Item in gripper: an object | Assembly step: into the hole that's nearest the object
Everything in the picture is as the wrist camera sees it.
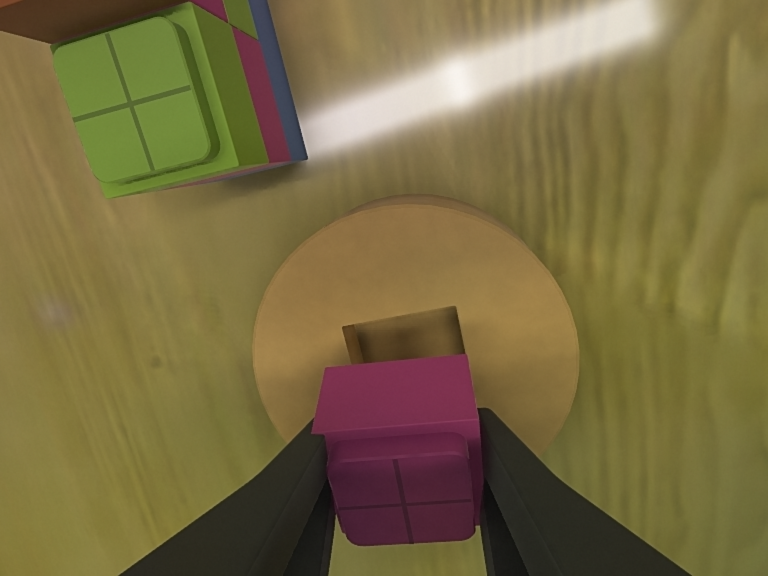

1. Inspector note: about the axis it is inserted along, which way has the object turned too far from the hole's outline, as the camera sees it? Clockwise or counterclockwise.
clockwise
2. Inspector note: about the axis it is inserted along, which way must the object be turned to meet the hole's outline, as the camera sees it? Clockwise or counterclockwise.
counterclockwise
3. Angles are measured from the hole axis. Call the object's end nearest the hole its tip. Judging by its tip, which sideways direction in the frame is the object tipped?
Left
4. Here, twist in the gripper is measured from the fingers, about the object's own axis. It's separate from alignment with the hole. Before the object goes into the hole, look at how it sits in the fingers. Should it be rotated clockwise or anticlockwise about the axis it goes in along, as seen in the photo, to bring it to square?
It should be rotated clockwise.
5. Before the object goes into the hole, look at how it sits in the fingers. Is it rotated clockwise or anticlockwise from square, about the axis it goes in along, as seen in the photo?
It's rotated anticlockwise from square.
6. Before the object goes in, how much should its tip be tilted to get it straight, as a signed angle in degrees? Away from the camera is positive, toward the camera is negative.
+14°
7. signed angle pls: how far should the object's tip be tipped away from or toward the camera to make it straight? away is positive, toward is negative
+14°
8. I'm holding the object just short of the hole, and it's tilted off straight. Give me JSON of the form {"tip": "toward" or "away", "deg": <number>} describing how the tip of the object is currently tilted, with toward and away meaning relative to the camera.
{"tip": "toward", "deg": 14}
